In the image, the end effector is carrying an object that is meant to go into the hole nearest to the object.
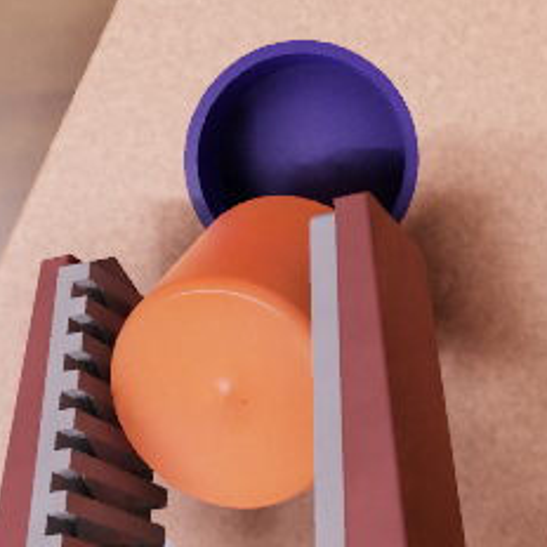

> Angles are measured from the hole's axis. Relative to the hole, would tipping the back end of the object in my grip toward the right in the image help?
Yes
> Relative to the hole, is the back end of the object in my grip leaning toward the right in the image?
No
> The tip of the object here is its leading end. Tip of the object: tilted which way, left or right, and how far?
9° to the right
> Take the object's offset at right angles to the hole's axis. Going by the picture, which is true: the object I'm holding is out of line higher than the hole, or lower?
lower
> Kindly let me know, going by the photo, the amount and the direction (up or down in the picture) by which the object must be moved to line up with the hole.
Up, 17.6 mm
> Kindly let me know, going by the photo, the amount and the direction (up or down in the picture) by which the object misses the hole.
Down, 17.6 mm
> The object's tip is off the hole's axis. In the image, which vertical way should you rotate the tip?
Down
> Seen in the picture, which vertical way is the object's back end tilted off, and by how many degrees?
Down, 18°
